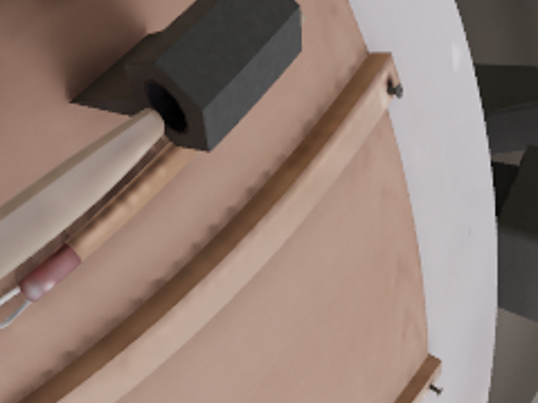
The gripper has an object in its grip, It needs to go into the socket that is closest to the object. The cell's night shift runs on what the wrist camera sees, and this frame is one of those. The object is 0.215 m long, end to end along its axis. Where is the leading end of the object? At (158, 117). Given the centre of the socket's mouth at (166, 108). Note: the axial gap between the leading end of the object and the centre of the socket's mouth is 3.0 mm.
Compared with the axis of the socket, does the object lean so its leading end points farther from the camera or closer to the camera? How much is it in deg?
6° closer

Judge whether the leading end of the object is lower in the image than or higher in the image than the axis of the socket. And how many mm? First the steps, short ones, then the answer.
Leading end at (158, 117), socket at (166, 108)
Gap along the axis ≈ 3.0 mm
Pushed straight in, it lands at (166, 109)
Its miss has a component of 1.5 px down in the image
Scale that way ≈ 4.25 px/mm
Offset = 1.5 / 4.25 = 0.4 mm
Final answer: 0.4 mm lower

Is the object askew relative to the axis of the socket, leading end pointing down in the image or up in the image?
Down
